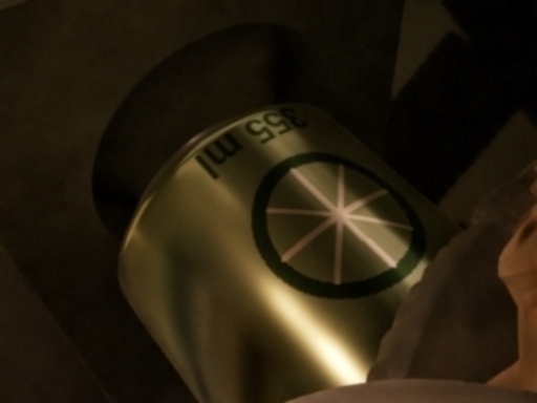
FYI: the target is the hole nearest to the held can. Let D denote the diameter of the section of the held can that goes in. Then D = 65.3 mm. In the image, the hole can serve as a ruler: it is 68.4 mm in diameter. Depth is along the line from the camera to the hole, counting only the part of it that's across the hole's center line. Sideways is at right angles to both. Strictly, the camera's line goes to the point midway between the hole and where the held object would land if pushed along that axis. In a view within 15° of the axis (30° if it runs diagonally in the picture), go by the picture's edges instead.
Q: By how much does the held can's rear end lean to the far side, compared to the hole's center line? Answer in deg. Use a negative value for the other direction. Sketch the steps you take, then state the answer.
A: Leading end at [216, 192]
50 mm back along its center line: [354, 342]
If it were straight, that would be at [338, 345]
The difference has a component of 9.6 px to the far side
At about 1.57 px/mm, that's 9.6 / 1.57 = 6.1 mm
Its rear end leans asin(6.1 / 50) = 7° that way, so its leading end points to the near side
So: 7
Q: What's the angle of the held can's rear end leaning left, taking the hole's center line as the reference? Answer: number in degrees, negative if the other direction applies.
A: -3
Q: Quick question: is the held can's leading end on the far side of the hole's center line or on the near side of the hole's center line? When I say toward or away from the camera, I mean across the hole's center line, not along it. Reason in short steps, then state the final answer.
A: Leading end at [216, 192], hole at [225, 152]
Gap along the axis ≈ 4.5 mm
Pushed straight in, it lands at [207, 181]
Its miss has a component of 10.4 px to the far side
Scale that way ≈ 2.55 px/mm
Offset = 10.4 / 2.55 = 4.1 mm
So: Far side
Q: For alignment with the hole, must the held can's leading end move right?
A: Yes
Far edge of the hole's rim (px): [271, 211]
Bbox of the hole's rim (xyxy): [91, 23, 335, 253]
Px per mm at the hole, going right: 4.0
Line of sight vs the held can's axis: 59°
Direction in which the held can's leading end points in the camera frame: [-0.62, -0.64, 0.45]
